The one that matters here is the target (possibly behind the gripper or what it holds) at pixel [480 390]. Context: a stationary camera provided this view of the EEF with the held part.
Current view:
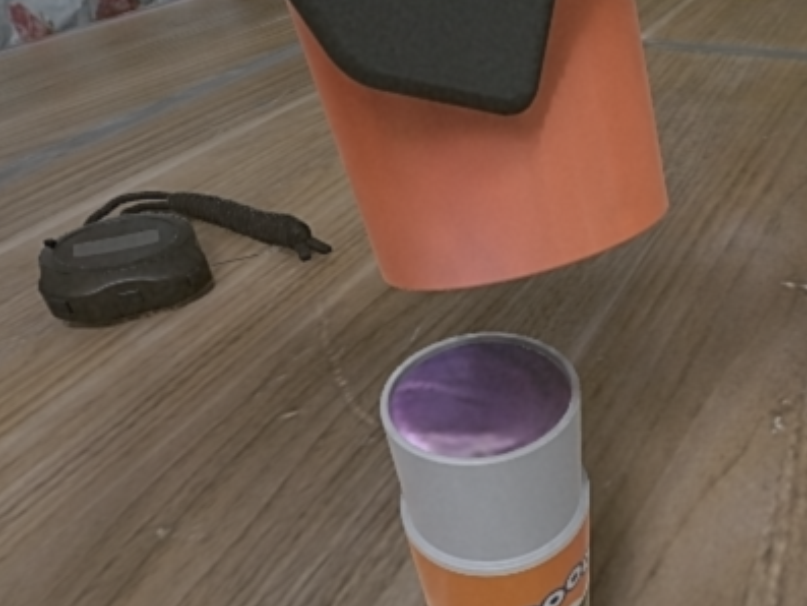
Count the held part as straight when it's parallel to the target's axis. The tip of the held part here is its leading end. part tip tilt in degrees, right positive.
10
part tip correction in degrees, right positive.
-10
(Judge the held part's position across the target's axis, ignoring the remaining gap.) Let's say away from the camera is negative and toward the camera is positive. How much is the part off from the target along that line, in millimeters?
+5.8 mm
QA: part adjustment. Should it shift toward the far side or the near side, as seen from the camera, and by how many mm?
Far side, 5.8 mm
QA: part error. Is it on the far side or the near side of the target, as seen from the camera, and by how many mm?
Near side, 5.8 mm
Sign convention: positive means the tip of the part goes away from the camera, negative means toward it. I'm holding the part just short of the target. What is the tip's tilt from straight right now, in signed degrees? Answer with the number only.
-15
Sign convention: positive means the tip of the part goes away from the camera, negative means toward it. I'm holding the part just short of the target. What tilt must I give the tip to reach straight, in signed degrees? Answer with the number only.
15
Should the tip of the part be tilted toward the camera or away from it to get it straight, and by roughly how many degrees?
Away from the camera, 15°
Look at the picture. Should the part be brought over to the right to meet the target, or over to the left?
left
